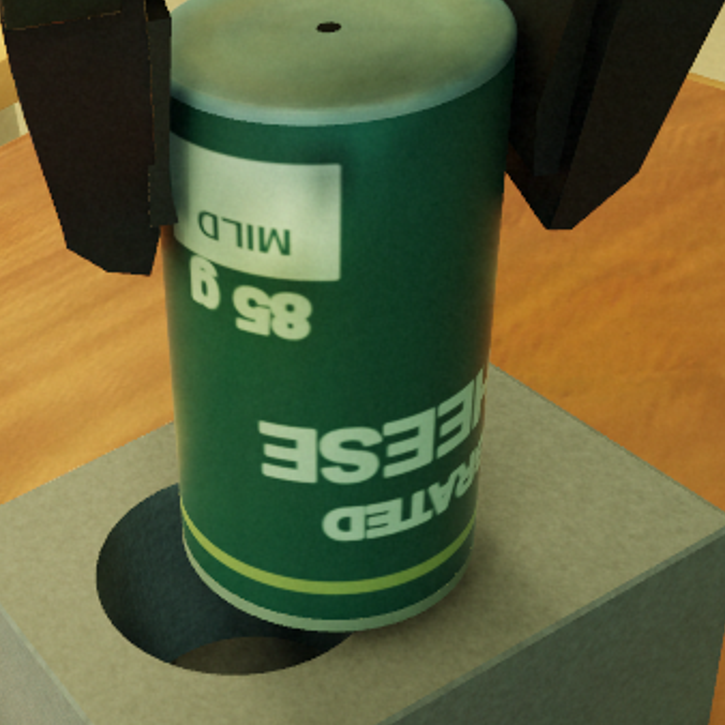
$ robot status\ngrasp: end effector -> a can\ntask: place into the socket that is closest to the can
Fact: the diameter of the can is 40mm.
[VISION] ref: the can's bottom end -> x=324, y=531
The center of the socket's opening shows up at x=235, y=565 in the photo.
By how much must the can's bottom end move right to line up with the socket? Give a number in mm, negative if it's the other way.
-12.8
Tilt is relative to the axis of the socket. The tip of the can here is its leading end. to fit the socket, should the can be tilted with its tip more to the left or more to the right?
right
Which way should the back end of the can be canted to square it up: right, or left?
It should be canted left.
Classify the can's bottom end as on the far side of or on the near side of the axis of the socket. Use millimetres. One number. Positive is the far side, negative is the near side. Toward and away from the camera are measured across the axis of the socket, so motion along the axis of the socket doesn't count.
+3.7
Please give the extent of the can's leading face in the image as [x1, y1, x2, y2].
[183, 441, 472, 635]
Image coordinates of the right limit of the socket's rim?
x=382, y=557
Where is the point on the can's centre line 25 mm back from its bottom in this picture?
x=324, y=394
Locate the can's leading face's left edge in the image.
x=182, y=534
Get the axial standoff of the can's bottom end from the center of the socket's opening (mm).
2.2
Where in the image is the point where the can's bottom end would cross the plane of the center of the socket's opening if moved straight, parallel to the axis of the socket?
x=325, y=542
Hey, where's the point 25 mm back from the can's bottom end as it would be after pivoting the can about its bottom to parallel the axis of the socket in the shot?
x=315, y=396
